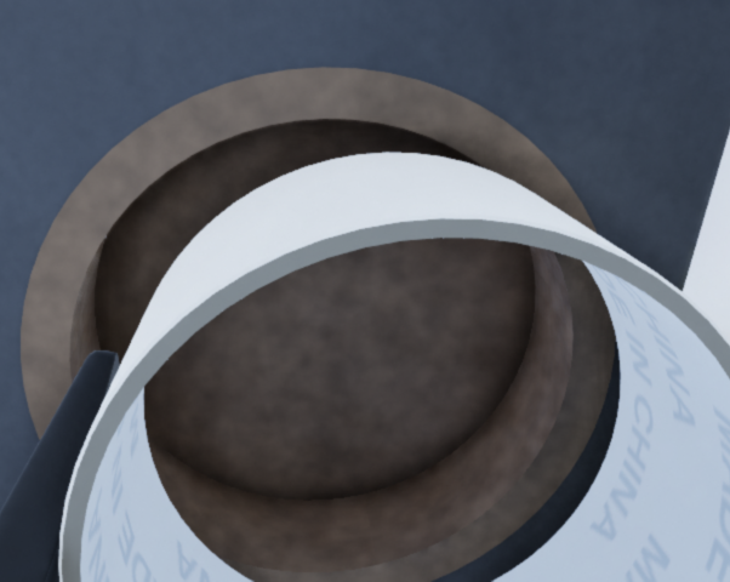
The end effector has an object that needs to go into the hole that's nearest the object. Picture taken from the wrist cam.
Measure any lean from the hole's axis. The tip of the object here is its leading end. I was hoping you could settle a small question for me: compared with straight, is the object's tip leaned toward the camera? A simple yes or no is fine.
No
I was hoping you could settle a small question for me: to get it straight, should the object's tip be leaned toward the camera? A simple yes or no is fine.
Yes
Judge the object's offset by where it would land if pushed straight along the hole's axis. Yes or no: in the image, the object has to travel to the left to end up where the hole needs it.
Yes
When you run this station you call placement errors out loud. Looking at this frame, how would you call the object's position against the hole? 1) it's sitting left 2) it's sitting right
2
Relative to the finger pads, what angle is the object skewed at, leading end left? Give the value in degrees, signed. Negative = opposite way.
0.0
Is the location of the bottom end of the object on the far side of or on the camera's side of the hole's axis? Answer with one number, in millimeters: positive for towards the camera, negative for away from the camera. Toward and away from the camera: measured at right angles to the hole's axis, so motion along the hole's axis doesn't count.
-5
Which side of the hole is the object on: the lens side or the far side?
the far side
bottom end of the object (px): (387,406)
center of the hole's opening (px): (329,369)
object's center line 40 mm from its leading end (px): (428,548)
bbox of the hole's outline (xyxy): [69, 119, 572, 572]
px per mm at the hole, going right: 6.1
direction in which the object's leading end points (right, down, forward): [-0.10, -0.28, 0.95]
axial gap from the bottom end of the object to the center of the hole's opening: 8 mm
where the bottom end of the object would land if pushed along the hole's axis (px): (381,383)
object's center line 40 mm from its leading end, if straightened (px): (432,574)
